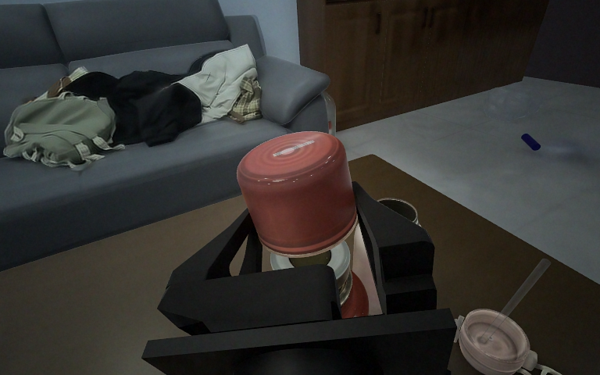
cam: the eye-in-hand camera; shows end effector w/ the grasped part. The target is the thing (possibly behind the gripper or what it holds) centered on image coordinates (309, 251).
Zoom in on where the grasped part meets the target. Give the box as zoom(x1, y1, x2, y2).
zoom(180, 110, 400, 330)
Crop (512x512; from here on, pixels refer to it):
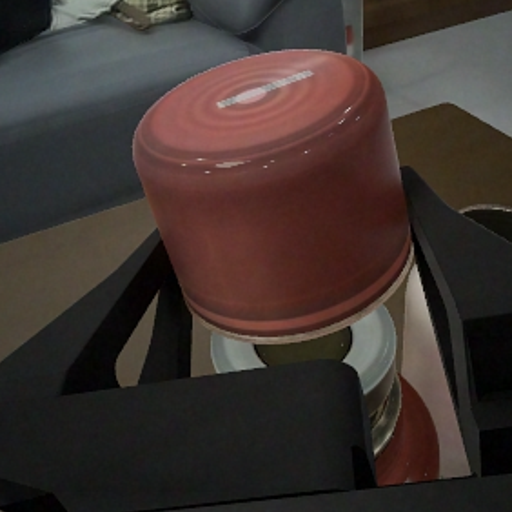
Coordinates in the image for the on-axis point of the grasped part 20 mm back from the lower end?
(279, 196)
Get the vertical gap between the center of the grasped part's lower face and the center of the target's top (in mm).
18
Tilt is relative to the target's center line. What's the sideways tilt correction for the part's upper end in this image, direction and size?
Right, 9.4°
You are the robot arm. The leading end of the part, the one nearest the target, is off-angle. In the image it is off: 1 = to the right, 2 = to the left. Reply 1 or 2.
1
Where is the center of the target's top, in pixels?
(302, 330)
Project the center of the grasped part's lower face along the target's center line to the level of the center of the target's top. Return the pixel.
(298, 304)
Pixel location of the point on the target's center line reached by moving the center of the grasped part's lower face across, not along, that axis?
(299, 280)
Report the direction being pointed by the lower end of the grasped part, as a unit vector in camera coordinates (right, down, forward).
[0.22, 0.83, 0.52]
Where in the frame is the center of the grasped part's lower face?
(295, 256)
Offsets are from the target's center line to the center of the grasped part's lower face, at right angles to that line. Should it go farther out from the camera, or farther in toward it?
Farther in toward the camera, 10 mm.
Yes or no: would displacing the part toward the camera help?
Yes
